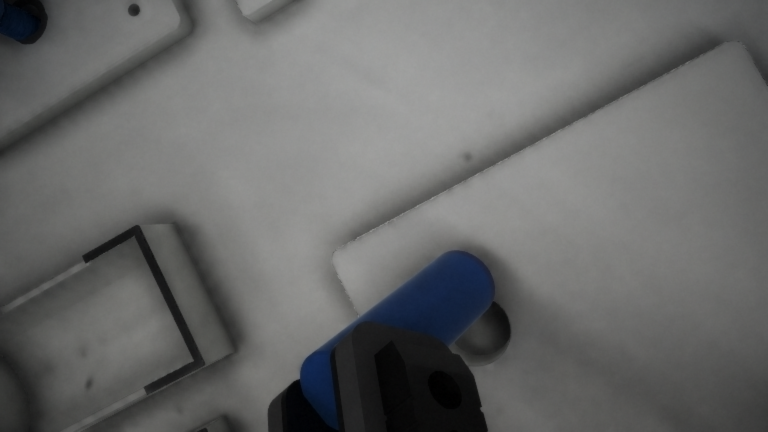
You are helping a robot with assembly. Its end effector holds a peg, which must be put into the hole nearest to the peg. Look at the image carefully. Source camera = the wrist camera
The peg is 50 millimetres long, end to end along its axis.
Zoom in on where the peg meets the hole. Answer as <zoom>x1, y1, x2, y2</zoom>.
<zoom>260, 100, 580, 420</zoom>
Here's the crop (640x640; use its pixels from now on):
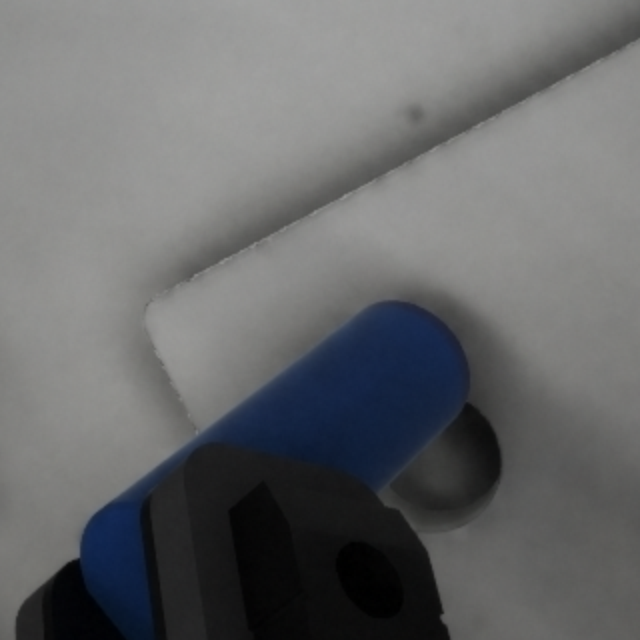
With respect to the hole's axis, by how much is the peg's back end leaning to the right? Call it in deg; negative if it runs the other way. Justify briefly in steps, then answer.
Leading end at [406, 365]
20 mm back along its center line: [320, 439]
If it were straight, that would be at [384, 383]
The difference has a component of 67.0 px to the left
At about 9.81 px/mm, that's 67.0 / 9.81 = 6.8 mm
Its back end leans asin(6.8 / 20) = 20° that way, so its leading end points to the right
Final answer: -20
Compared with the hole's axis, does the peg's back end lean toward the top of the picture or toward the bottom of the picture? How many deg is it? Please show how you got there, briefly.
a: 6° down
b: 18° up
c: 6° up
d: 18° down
Leading end at [406, 365]
20 mm back along its center line: [320, 439]
If it were straight, that would be at [384, 383]
The difference has a component of 60.7 px toward the bottom of the picture
At about 9.87 px/mm, that's 60.7 / 9.87 = 6.1 mm
Its back end leans asin(6.1 / 20) = 18° that way, so its leading end points toward the top of the picture
Final answer: d
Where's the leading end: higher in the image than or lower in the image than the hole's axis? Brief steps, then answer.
Leading end at [406, 365], hole at [427, 460]
Gap along the axis ≈ 7.1 mm
Pushed straight in, it lands at [412, 359]
Its miss has a component of 100.7 px toward the top of the picture
Scale that way ≈ 8.52 px/mm
Offset = 100.7 / 8.52 = 11.8 mm
Final answer: higher
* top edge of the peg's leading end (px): [396, 298]
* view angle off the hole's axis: 10°
